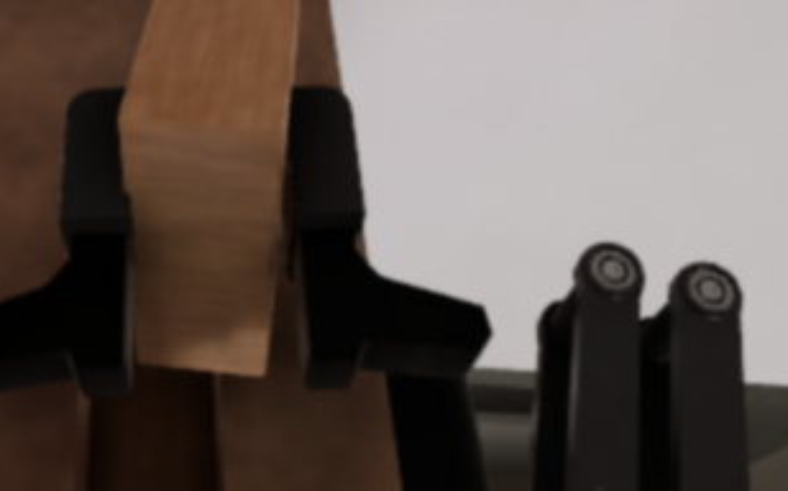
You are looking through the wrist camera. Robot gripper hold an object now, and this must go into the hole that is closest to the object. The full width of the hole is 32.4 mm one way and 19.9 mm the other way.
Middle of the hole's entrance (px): (149, 390)
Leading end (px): (215, 282)
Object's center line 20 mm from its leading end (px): (216, 185)
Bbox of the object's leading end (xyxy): [136, 199, 283, 380]
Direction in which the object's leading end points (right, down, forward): [-0.02, 0.75, 0.66]
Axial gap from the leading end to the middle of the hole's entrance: 9.4 mm
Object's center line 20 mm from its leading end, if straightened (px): (219, 209)
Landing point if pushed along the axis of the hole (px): (213, 310)

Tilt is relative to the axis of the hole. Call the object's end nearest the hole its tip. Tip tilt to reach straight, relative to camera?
11° away from the camera.

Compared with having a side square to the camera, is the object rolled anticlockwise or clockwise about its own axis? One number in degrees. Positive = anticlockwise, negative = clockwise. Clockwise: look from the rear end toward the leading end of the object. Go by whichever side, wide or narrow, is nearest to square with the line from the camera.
-7

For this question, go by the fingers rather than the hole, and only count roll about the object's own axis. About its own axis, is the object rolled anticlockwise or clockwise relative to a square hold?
Clockwise

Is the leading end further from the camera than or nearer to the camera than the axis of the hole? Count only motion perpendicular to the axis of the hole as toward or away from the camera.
Further

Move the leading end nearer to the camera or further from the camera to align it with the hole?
Nearer

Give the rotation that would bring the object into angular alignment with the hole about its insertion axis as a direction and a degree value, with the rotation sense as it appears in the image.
anticlockwise 10 deg
